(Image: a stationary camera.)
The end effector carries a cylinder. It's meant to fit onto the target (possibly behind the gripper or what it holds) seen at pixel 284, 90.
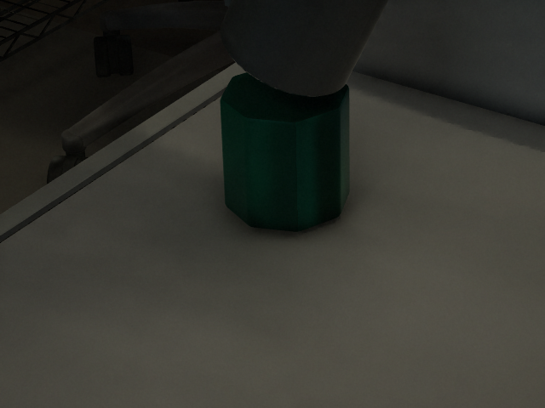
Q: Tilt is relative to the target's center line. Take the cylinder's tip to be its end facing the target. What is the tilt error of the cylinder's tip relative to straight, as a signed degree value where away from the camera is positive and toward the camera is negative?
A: +8.3°
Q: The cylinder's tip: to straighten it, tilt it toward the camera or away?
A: Toward, by 8.3°.
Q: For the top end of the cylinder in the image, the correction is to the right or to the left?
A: left
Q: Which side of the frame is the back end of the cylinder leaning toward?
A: Right
